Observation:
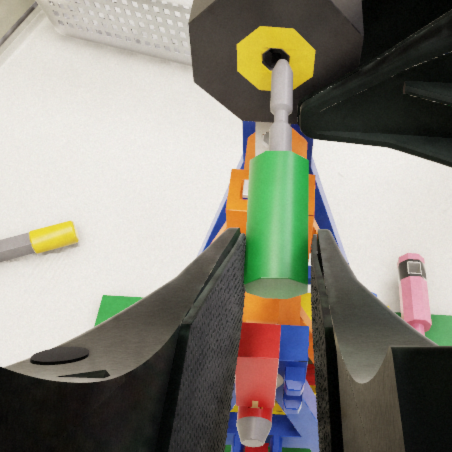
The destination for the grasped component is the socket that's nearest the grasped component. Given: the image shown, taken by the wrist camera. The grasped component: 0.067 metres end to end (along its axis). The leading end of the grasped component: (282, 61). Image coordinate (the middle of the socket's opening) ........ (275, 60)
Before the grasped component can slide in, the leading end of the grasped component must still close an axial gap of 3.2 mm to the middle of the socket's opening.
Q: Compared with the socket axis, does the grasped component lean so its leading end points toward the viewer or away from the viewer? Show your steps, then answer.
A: Leading end at (282, 61)
50 mm back along its center line: (278, 223)
If it were straight, that would be at (276, 197)
The difference has a component of 30.6 px away from the viewer
At about 2.64 px/mm, that's 30.6 / 2.64 = 11.6 mm
Its tail end leans asin(11.6 / 50) = 13° that way, so its leading end points toward the viewer
Answer: Toward
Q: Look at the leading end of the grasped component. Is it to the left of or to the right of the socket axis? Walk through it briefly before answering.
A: Leading end at (282, 61), socket at (275, 60)
Gap along the axis ≈ 3.2 mm
Pushed straight in, it lands at (283, 54)
Its miss has a component of 6.9 px to the right
Scale that way ≈ 3.53 px/mm
Offset = 6.9 / 3.53 = 2.0 mm
Answer: Right
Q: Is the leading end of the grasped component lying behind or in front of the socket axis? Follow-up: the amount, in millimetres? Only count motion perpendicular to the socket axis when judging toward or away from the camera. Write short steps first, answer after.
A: Leading end at (282, 61), socket at (275, 60)
Gap along the axis ≈ 3.2 mm
Pushed straight in, it lands at (283, 54)
Its miss has a component of 6.4 px toward the viewer
Scale that way ≈ 2.92 px/mm
Offset = 6.4 / 2.92 = 2.2 mm
Answer: In front, 2.2 mm
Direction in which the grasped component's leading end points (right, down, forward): [0.00, -0.92, 0.40]
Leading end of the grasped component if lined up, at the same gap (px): (275, 67)
